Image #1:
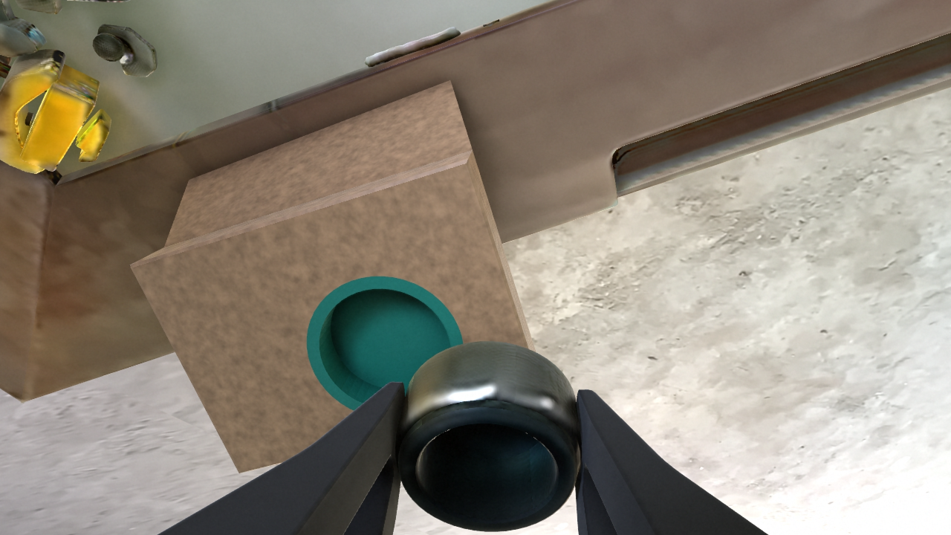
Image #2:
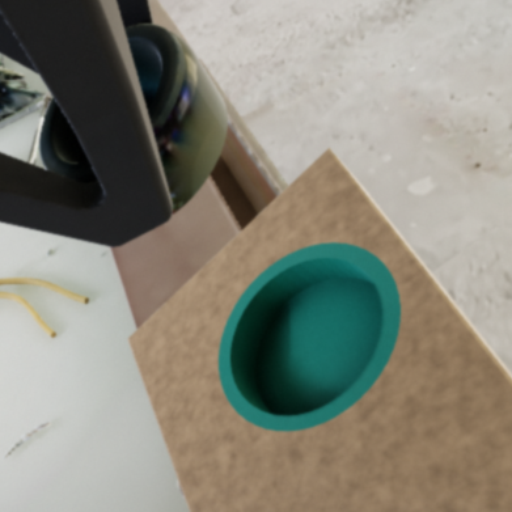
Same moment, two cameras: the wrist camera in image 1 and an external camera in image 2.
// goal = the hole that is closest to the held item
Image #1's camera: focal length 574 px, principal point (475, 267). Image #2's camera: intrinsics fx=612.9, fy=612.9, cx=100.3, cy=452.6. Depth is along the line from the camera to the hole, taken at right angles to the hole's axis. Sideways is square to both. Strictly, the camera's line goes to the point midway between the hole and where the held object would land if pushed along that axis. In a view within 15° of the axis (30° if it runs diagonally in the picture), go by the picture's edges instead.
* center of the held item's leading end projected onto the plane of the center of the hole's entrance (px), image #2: (254, 242)
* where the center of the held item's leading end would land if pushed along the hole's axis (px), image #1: (495, 328)
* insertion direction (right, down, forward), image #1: [0.06, -0.32, 0.94]
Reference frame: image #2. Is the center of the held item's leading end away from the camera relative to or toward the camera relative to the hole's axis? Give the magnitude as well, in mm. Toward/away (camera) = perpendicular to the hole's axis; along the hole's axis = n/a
29.6 mm away
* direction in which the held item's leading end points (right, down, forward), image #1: [0.06, -0.49, 0.87]
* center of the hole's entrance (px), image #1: (384, 350)
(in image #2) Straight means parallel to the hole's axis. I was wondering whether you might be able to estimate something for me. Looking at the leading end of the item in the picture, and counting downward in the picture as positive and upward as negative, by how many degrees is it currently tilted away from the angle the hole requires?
+9°
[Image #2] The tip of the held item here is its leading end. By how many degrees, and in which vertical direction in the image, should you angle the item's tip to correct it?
9° up
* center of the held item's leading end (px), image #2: (152, 160)
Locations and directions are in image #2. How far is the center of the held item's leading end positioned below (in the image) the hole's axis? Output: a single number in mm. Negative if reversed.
-10.9
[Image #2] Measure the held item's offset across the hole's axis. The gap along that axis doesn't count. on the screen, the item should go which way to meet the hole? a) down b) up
a
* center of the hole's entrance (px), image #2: (299, 336)
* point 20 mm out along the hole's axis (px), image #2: (249, 302)
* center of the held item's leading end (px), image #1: (490, 407)
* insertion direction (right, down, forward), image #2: [0.72, 0.22, 0.65]
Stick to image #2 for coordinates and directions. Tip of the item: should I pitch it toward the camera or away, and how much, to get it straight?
Toward, 6°
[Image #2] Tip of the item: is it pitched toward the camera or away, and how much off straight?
Away, 6°
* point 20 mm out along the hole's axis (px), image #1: (368, 388)
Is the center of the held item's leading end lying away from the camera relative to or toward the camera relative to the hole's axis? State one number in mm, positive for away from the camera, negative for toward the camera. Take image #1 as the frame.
-15.2
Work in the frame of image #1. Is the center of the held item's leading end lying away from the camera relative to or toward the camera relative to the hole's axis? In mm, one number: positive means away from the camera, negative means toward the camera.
-15.2
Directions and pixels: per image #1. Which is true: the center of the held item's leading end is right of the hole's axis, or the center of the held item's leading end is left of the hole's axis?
right
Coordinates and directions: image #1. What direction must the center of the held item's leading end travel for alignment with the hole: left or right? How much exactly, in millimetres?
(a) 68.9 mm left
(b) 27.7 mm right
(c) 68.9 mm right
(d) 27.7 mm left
d
